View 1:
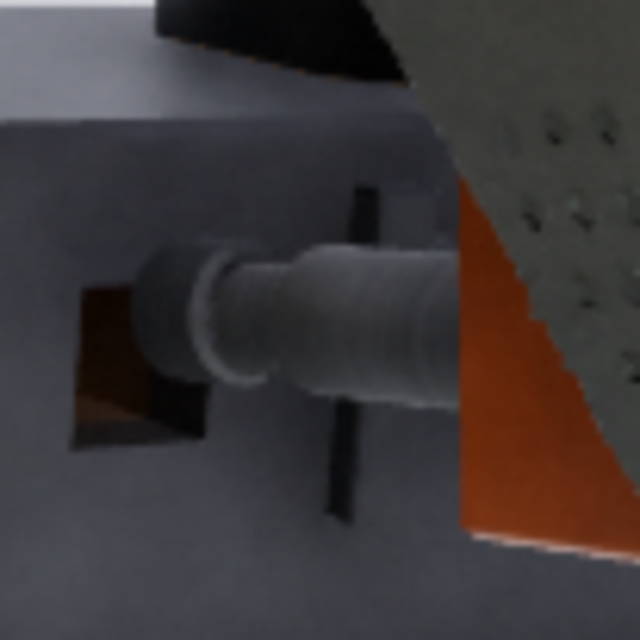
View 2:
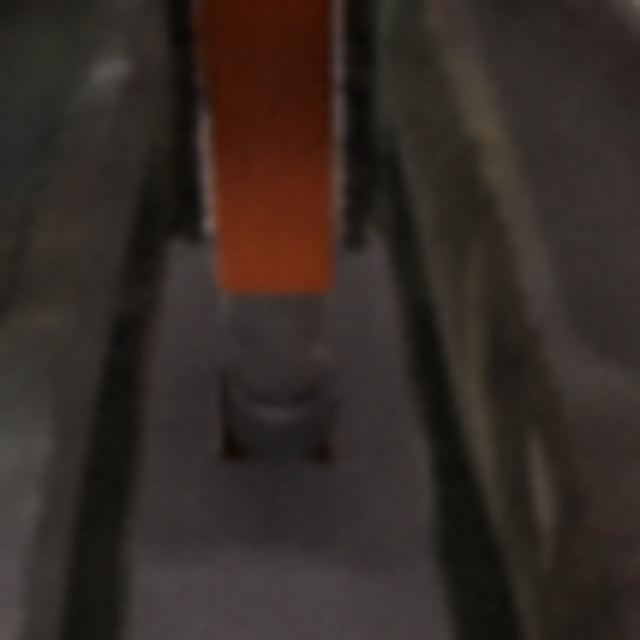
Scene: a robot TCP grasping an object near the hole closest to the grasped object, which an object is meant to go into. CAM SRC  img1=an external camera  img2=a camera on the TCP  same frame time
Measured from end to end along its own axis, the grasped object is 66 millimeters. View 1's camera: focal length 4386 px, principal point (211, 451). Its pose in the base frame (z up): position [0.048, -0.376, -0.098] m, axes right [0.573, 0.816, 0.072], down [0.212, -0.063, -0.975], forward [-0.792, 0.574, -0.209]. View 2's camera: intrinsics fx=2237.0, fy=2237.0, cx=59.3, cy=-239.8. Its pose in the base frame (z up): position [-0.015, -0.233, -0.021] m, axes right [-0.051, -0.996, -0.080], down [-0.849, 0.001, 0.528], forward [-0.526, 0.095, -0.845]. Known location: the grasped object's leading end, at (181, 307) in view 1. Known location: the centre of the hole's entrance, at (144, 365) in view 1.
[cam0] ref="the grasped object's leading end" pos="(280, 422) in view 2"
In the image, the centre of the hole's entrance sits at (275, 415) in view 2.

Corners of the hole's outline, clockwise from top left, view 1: (81, 287), (217, 280), (204, 440), (69, 450)
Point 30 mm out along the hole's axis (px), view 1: (466, 486)
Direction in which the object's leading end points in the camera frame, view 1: [-0.59, -0.08, 0.80]
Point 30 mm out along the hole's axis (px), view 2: (275, 127)
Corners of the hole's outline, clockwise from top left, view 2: (217, 370), (333, 373), (336, 463), (215, 460)
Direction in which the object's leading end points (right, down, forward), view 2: [0.08, 0.77, 0.63]
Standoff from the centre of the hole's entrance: 0.37 cm
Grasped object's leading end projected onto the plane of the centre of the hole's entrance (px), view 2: (280, 456)
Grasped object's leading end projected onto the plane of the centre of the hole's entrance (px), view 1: (144, 294)
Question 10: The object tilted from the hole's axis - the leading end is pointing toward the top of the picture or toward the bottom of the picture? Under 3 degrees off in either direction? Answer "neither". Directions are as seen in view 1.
Down
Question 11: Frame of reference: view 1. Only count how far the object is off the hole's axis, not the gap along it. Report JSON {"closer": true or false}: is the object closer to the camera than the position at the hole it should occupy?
{"closer": true}
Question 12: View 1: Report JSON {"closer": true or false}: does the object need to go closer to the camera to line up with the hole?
{"closer": false}
